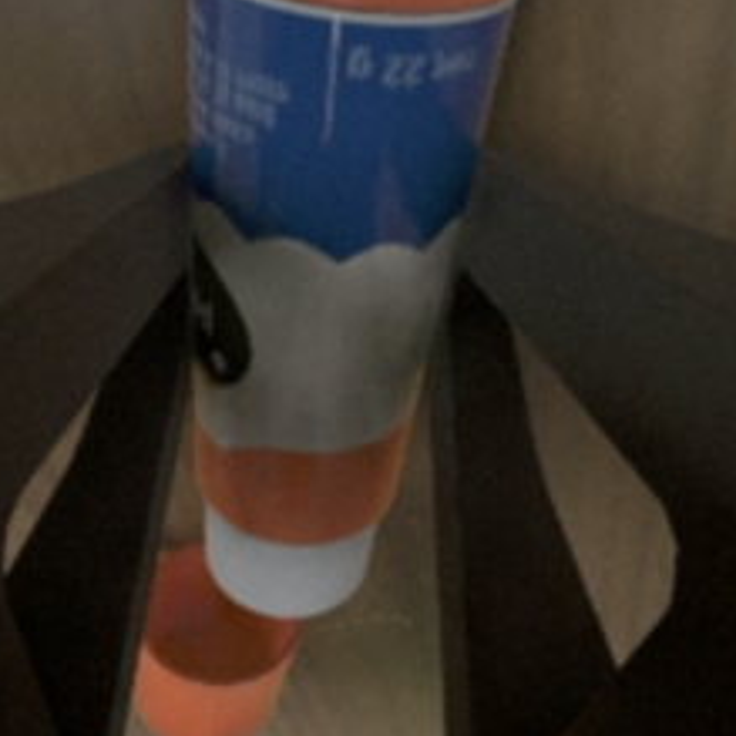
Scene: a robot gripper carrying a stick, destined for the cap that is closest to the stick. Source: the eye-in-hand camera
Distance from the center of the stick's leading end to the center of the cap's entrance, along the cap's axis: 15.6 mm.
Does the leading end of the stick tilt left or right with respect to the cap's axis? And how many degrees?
5 degrees right
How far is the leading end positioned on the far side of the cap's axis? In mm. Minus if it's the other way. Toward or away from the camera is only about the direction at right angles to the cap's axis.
2.4
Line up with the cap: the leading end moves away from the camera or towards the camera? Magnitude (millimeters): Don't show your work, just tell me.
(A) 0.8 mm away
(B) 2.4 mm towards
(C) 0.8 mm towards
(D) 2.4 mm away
B
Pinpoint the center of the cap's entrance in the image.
(219, 607)
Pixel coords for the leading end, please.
(287, 548)
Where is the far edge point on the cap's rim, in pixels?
(234, 545)
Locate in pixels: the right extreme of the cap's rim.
(296, 623)
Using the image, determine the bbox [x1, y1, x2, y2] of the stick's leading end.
[205, 487, 367, 618]
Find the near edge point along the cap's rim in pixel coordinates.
(201, 678)
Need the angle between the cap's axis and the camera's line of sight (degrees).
33
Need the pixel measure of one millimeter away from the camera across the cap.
5.4
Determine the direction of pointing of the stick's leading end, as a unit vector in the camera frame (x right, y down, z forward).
[-0.09, 0.70, 0.71]
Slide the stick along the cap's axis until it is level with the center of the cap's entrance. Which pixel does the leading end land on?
(272, 605)
